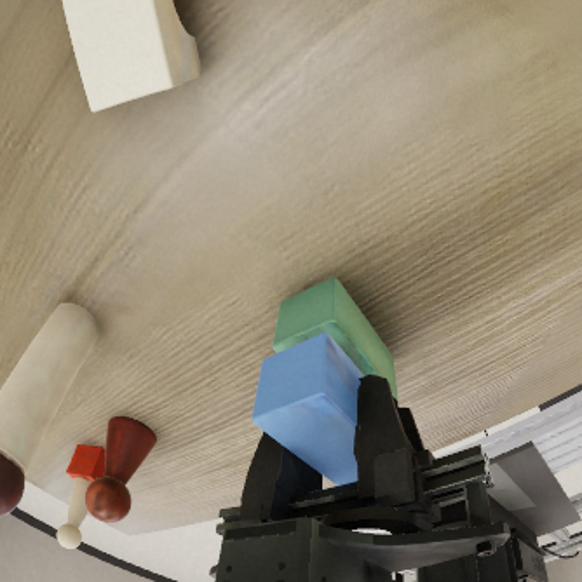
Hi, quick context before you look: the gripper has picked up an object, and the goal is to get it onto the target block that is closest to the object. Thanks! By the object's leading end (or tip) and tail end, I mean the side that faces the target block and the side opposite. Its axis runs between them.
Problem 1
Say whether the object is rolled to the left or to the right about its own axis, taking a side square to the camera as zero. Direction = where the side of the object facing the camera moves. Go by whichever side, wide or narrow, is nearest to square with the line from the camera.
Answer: Left
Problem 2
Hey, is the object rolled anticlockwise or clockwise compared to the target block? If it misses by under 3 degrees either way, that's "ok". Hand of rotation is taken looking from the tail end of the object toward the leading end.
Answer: ok
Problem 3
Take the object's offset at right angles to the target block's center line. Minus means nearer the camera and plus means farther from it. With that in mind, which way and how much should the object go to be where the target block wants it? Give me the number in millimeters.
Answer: +4.0 mm
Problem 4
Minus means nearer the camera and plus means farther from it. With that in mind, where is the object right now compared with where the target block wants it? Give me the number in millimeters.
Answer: -4.0 mm
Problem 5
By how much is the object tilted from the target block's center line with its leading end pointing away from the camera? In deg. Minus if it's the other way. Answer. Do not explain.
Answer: 0
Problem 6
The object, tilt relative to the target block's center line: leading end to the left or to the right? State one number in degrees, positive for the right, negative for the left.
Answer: 0
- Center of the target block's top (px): (339, 377)
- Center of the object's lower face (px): (337, 391)
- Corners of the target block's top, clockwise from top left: (268, 348), (330, 318), (401, 402), (346, 422)
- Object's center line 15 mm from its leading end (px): (336, 422)
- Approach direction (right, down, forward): [0.05, -0.65, 0.76]
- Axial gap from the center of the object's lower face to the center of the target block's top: 10.9 mm
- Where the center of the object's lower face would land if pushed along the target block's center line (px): (337, 371)
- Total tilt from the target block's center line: 0 degrees
